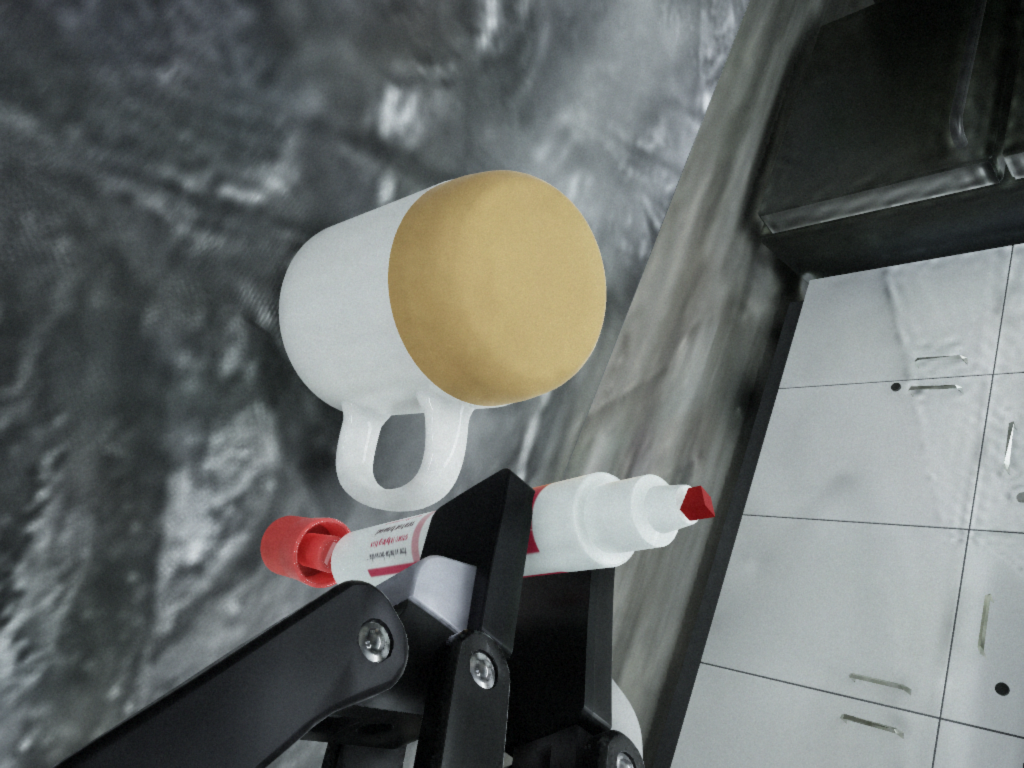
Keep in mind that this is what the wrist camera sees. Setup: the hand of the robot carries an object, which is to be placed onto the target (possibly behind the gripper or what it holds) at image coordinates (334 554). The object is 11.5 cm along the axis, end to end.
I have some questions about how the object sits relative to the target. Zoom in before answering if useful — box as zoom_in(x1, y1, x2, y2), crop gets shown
zoom_in(260, 500, 410, 650)
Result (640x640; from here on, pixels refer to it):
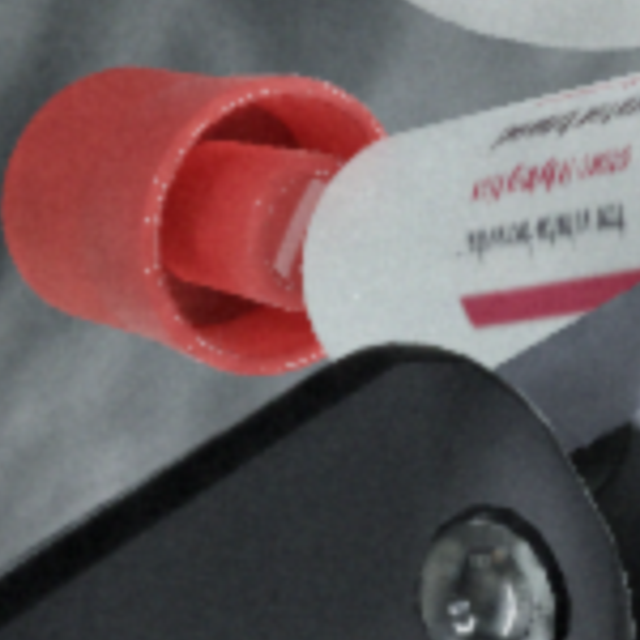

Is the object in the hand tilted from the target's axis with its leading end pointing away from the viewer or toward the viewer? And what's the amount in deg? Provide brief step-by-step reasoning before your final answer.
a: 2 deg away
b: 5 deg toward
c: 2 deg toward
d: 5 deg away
Leading end at (422, 268)
20 mm back along its center line: (588, 239)
If it were straight, that would be at (602, 306)
The difference has a component of 25.0 px toward the viewer
At about 14.28 px/mm, that's 25.0 / 14.28 = 1.8 mm
Its tail end leans asin(1.8 / 20) = 5° that way, so its leading end points away from the viewer
Answer: d

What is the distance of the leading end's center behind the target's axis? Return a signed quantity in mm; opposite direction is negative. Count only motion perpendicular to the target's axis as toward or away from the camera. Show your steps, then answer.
Leading end at (422, 268), target at (317, 233)
Gap along the axis ≈ 4.1 mm
Pushed straight on, it lands at (388, 261)
Its miss has a component of 76.1 px away from the viewer
Scale that way ≈ 13.89 px/mm
Offset = 76.1 / 13.89 = 5.5 mm
Answer: 5.5

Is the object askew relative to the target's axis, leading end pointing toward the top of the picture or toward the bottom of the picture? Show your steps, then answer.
Leading end at (422, 268)
20 mm back along its center line: (588, 239)
If it were straight, that would be at (602, 306)
The difference has a component of 63.3 px toward the top of the picture
At about 17.86 px/mm, that's 63.3 / 17.86 = 3.5 mm
Its tail end leans asin(3.5 / 20) = 10° that way, so its leading end points toward the bottom of the picture
Answer: down

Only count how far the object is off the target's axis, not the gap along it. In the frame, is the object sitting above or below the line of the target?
Below

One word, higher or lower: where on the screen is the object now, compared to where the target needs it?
lower

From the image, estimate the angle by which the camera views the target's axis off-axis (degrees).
30 deg

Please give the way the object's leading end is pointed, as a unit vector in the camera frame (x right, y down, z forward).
[-0.63, 0.25, 0.74]

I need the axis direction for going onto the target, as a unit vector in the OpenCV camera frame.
[-0.67, 0.06, 0.74]

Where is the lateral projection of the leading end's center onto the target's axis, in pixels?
(350, 240)

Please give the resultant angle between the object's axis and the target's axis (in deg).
11 deg
